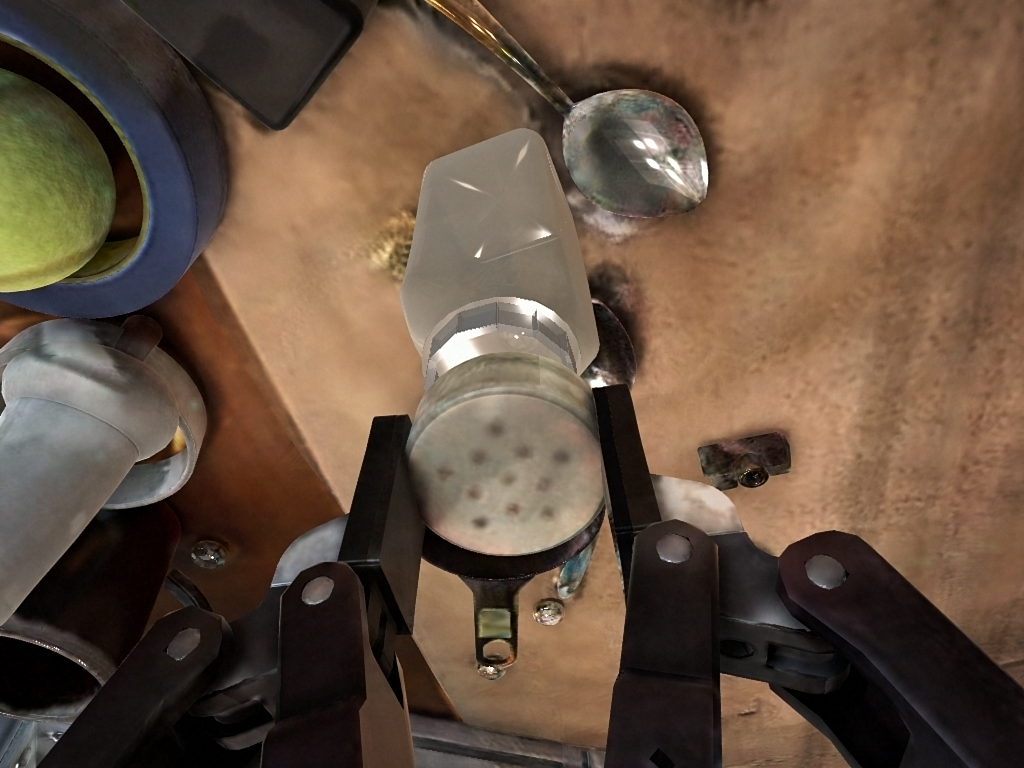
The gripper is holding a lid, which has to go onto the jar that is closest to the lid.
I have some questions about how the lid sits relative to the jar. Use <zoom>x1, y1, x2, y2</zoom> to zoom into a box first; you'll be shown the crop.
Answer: <zoom>340, 240, 620, 520</zoom>
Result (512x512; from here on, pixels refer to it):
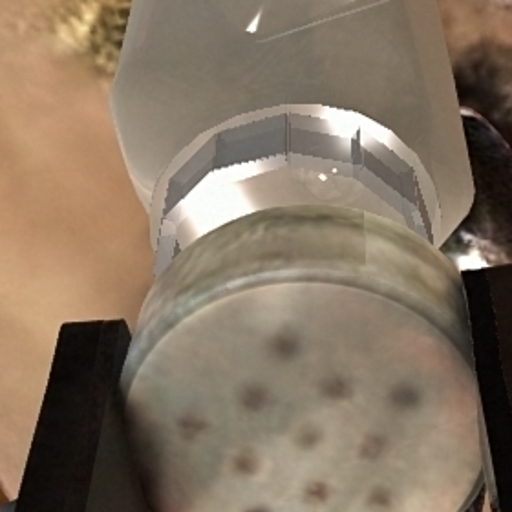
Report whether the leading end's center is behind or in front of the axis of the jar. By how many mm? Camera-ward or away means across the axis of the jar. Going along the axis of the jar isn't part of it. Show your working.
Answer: Leading end at (310, 355), jar at (294, 270)
Gap along the axis ≈ 14.8 mm
Pushed straight on, it lands at (309, 275)
Its miss has a component of 4.2 px away from the viewer
Scale that way ≈ 6.19 px/mm
Offset = 4.2 / 6.19 = 0.7 mm
Answer: 0.7 mm behind
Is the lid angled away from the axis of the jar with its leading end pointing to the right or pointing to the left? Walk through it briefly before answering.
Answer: Leading end at (310, 355)
10 mm back along its center line: (307, 406)
If it were straight, that would be at (310, 417)
The difference has a component of 3.3 px to the left
At about 9.13 px/mm, that's 3.3 / 9.13 = 0.4 mm
Its rear end leans asin(0.4 / 10) = 2° that way, so its leading end points to the right
Answer: Right
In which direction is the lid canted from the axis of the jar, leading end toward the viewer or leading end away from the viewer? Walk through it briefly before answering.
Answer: If it were straight, the lid would be seen about 43° from end-on
It's seen about 34° from end-on
Its rear end leans 43 - 34 = 9° toward the viewer, so its leading end points away from the viewer
Answer: Away
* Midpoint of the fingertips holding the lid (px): (304, 348)
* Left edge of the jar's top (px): (153, 270)
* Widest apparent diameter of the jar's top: 280 px
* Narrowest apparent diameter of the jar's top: 217 px
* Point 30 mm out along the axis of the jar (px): (292, 448)
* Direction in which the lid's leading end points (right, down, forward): [0.03, -0.50, 0.87]
